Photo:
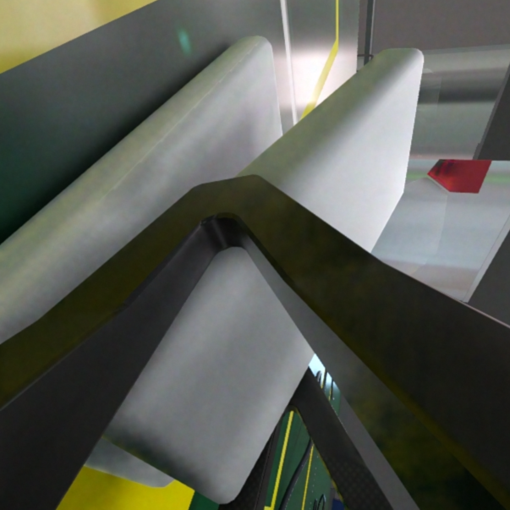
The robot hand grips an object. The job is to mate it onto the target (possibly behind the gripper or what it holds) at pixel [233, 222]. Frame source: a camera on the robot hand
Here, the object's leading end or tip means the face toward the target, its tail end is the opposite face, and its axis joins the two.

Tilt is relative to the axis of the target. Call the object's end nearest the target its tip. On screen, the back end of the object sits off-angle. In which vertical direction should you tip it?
Up

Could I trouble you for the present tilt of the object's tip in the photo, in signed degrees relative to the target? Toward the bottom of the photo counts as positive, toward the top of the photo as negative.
-10°

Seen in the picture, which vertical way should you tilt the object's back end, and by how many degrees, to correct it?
Up, 10°

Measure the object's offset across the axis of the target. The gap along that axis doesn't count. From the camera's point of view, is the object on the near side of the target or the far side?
The far side.

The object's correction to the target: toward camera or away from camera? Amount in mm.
Toward camera, 3.3 mm.

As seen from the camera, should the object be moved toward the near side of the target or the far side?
near

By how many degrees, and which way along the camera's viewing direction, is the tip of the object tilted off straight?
14° away from the camera

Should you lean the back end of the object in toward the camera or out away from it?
away

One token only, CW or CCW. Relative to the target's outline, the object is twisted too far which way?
CW

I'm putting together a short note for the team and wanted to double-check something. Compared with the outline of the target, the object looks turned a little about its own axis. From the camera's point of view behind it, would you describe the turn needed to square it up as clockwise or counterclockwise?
Counterclockwise

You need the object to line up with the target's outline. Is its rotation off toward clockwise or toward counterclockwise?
It's off toward clockwise.

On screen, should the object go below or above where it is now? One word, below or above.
below

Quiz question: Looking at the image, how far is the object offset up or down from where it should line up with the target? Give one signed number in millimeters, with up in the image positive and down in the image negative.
+2.5 mm
